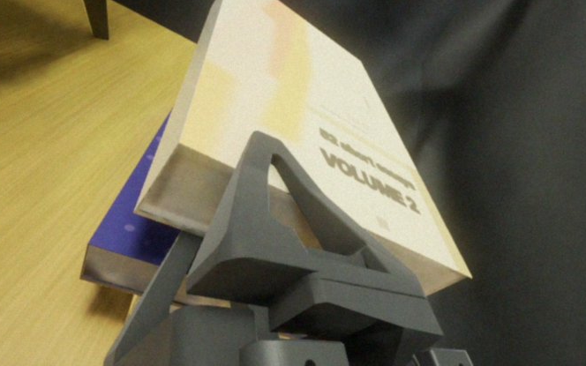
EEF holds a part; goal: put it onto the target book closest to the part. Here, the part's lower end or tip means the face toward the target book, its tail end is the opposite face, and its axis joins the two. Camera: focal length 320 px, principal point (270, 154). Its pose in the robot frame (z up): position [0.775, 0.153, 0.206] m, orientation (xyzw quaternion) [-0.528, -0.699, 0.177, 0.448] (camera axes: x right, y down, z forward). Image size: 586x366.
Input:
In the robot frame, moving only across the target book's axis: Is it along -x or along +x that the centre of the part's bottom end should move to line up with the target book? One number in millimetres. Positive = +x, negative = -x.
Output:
0.3
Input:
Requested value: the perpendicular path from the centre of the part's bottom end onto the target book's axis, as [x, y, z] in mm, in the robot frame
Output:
[0.3, 3.0, 0.0]
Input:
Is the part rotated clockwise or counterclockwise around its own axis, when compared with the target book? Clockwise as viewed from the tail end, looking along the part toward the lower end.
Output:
counterclockwise
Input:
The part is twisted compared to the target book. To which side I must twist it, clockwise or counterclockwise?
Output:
Clockwise
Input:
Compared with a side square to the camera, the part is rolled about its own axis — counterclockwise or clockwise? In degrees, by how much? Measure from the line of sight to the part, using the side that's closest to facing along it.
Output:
counterclockwise, 25 degrees
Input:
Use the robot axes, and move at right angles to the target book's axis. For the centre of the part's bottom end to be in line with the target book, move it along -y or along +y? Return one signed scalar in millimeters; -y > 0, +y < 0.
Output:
-3.0
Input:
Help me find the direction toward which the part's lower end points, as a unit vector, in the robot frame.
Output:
[-0.05, -0.15, -0.99]
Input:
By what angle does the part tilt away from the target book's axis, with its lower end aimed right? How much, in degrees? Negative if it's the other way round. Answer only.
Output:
-9
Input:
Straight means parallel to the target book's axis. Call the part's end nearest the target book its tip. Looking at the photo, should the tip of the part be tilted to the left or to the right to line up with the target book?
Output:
To the right.
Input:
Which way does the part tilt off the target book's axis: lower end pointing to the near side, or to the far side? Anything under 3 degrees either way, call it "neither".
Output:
neither
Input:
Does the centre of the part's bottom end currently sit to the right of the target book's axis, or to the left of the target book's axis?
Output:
left
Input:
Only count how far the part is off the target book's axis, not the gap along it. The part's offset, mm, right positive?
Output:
-3.0 mm
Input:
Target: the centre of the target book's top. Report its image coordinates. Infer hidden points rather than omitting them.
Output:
(271, 148)
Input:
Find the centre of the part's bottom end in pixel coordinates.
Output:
(284, 120)
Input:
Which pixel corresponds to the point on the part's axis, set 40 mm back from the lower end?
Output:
(315, 84)
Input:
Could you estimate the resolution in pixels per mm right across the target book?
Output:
1.1
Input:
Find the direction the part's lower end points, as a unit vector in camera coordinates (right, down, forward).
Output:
[-0.57, 0.62, 0.54]
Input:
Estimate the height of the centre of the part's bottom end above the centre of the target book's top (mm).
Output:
29.7 mm
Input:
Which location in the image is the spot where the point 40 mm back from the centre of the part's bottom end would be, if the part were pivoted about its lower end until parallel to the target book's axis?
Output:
(308, 79)
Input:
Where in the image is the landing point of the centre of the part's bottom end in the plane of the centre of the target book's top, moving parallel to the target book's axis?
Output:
(268, 146)
